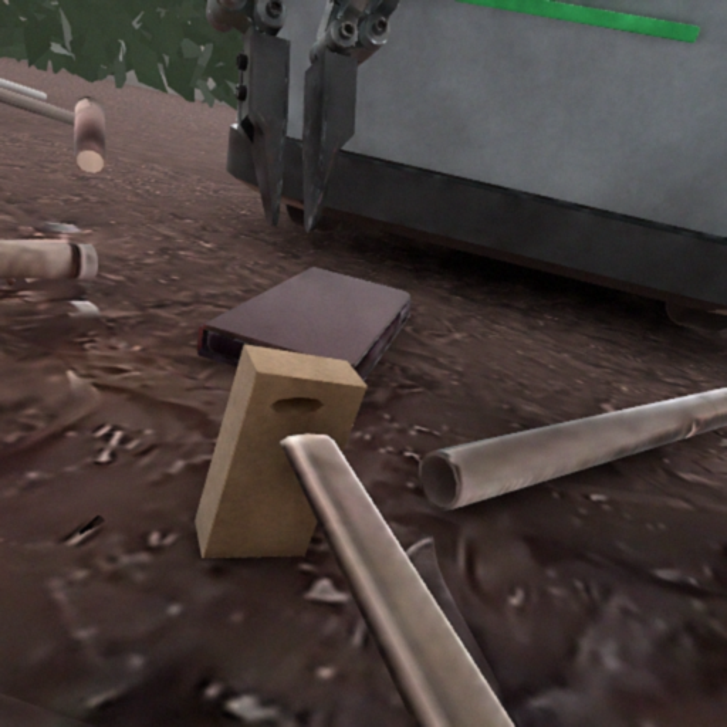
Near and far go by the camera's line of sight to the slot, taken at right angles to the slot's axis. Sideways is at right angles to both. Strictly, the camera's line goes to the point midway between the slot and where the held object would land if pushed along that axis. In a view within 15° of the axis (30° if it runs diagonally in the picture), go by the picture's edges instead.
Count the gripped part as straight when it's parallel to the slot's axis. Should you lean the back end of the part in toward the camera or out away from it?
away
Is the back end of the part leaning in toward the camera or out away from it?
toward
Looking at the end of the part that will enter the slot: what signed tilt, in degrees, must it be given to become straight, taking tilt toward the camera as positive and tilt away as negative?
2°
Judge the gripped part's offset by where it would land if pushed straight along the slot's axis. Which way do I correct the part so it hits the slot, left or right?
right
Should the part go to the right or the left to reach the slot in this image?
The right
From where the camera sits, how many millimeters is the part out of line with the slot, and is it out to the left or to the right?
2.0 mm, to the left
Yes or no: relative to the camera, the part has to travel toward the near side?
Yes
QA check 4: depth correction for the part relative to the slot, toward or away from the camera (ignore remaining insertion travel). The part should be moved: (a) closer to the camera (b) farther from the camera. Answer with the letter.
a
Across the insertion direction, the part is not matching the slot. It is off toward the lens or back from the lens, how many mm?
Back from the lens, 2.7 mm.
